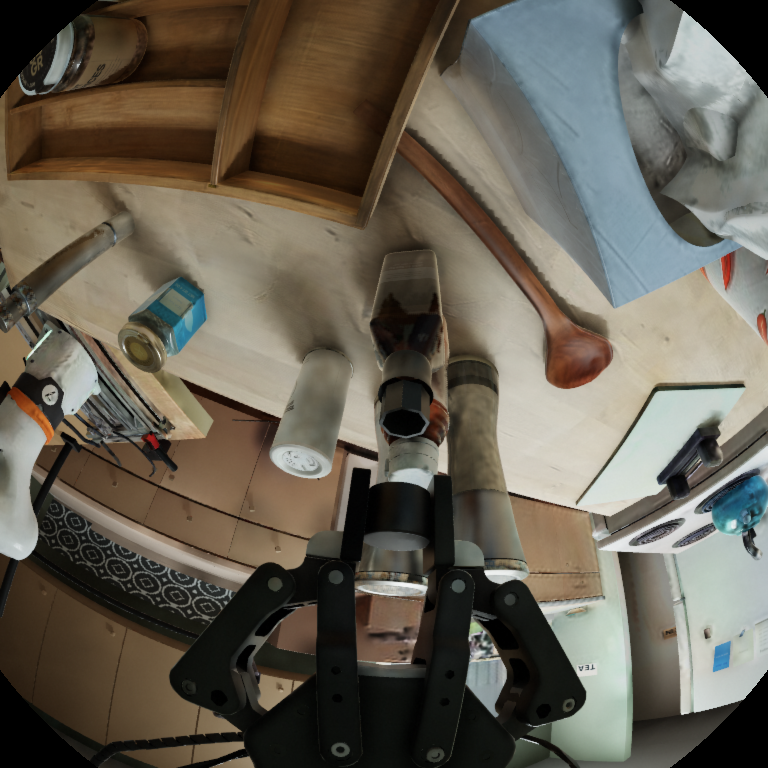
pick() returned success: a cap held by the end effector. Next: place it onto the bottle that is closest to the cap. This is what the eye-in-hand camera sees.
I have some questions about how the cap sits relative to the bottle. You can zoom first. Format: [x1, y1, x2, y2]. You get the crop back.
[310, 390, 500, 580]
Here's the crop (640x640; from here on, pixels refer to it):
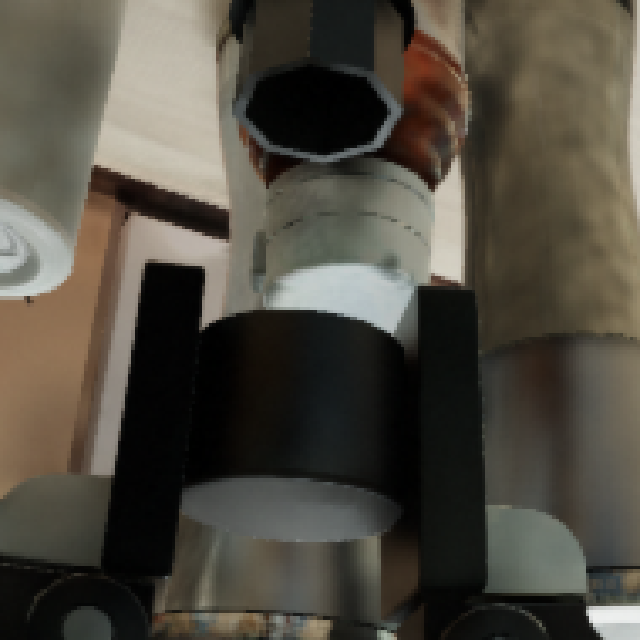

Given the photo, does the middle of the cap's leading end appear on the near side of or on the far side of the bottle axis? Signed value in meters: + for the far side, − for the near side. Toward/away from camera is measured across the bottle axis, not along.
0.012

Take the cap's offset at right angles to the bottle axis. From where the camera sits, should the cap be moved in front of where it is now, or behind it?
in front

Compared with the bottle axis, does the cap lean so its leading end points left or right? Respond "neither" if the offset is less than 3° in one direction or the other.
neither
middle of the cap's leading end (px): (299, 356)
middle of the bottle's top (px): (316, 113)
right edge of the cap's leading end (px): (406, 362)
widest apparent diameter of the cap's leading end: 214 px
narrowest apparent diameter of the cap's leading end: 88 px
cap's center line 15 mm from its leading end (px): (291, 471)
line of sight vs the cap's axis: 65°
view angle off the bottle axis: 52°
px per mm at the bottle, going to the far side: 4.8
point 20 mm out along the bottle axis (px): (307, 247)
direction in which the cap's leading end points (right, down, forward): [0.09, -0.72, 0.69]
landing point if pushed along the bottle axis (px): (313, 167)
